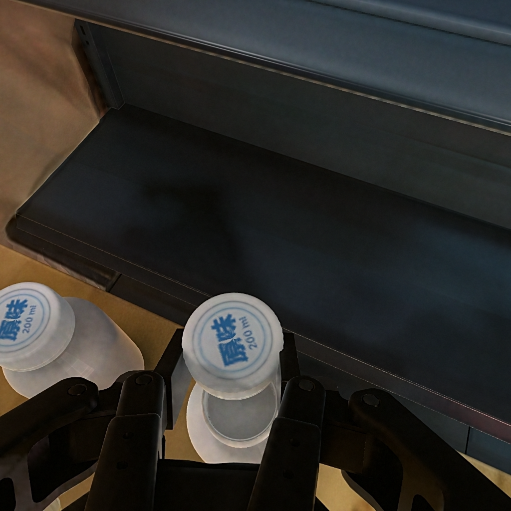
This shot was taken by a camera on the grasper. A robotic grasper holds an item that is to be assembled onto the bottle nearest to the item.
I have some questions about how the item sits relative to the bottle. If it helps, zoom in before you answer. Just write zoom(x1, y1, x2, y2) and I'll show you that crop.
zoom(90, 201, 400, 511)
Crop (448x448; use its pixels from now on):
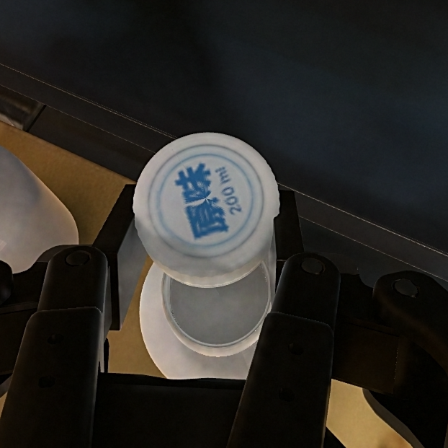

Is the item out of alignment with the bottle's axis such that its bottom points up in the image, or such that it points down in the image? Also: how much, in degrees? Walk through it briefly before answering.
Bottom at (209, 215)
10 mm back along its center line: (207, 205)
If it were straight, that would be at (207, 205)
The difference has a component of 0.1 px down in the image
At about 3.59 px/mm, that's 0.1 / 3.59 = 0.0 mm
Its tail end leans asin(0.0 / 10) = 0° that way
Answer: 0°

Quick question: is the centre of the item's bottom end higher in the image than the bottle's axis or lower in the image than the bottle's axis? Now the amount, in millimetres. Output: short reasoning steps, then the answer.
Bottom at (209, 215), bottle at (217, 287)
Gap along the axis ≈ 10.2 mm
Pushed straight on, it lands at (210, 224)
Its miss has a component of 62.5 px up in the image
Scale that way ≈ 3.44 px/mm
Offset = 62.5 / 3.44 = 18.2 mm
Answer: 18.2 mm higher

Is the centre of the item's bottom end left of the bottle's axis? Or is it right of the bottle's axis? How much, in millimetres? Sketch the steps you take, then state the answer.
Bottom at (209, 215), bottle at (217, 287)
Gap along the axis ≈ 10.2 mm
Pushed straight on, it lands at (210, 224)
Its miss has a component of 8.3 px left
Scale that way ≈ 3.34 px/mm
Offset = 8.3 / 3.34 = 2.5 mm
Answer: 2.5 mm left
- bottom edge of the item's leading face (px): (207, 288)
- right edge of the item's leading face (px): (277, 215)
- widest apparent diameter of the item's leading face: 139 px
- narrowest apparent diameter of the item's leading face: 134 px
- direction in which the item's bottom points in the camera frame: [0.01, 0.49, 0.87]
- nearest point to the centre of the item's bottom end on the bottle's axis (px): (216, 281)
